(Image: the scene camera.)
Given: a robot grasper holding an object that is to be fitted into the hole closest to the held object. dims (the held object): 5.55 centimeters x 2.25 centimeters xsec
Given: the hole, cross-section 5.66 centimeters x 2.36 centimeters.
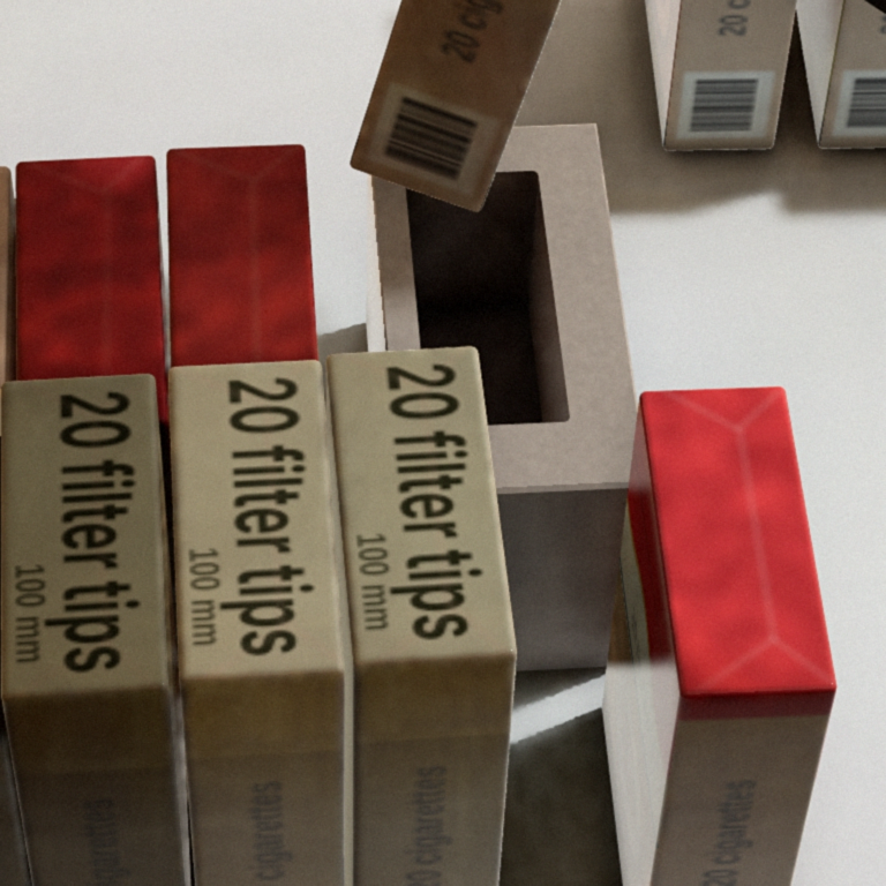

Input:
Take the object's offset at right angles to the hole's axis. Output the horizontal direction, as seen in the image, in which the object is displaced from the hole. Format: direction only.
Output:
left
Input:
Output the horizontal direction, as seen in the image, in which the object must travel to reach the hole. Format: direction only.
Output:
right
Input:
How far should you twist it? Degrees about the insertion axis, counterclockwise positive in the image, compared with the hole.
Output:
+18
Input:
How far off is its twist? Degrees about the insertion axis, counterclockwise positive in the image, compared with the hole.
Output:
-18
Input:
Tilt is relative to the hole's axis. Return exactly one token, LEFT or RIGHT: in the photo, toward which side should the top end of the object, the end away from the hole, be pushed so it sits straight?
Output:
LEFT
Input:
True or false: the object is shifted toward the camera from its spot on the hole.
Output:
False
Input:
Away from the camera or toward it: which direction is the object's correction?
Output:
Toward the camera.
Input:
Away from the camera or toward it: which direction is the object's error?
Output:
Away from the camera.
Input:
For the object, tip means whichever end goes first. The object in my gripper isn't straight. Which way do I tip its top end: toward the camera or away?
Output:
Away from the camera.
